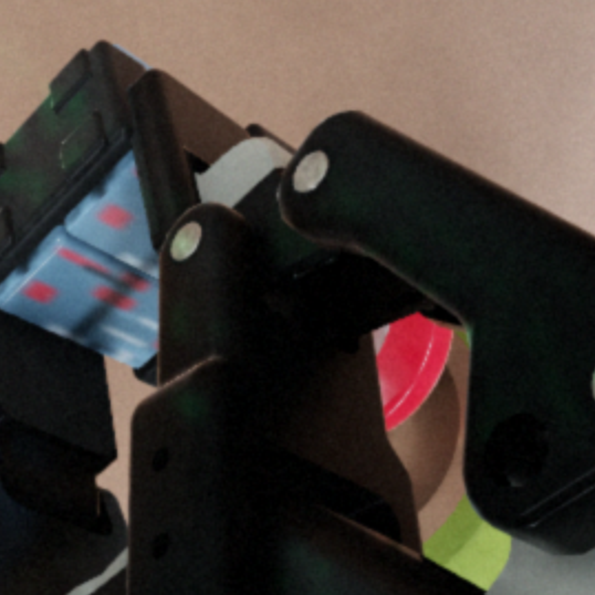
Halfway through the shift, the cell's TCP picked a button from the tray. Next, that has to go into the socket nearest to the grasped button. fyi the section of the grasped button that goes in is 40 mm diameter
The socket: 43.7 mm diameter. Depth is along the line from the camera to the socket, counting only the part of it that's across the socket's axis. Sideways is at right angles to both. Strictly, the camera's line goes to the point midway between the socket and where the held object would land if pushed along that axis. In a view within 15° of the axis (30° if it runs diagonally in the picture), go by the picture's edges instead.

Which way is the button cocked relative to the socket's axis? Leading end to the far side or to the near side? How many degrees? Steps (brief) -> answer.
If it were straight, the button would be seen about 39° from end-on
It's seen about 46° from end-on
Its back end leans 46 - 39 = 7° to the far side, so its leading end points to the near side
So: near side, 7 degrees
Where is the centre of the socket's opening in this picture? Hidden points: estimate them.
(362, 433)
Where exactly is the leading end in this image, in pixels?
(378, 348)
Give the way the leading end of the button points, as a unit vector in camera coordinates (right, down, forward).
[0.67, 0.37, 0.64]
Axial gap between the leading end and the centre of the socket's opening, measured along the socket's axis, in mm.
9.4 mm
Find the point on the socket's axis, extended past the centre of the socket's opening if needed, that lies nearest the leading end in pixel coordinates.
(336, 418)
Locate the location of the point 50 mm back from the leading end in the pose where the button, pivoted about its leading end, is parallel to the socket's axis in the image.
(214, 240)
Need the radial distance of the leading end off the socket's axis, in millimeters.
15.9 mm
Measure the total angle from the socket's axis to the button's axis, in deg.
7 degrees
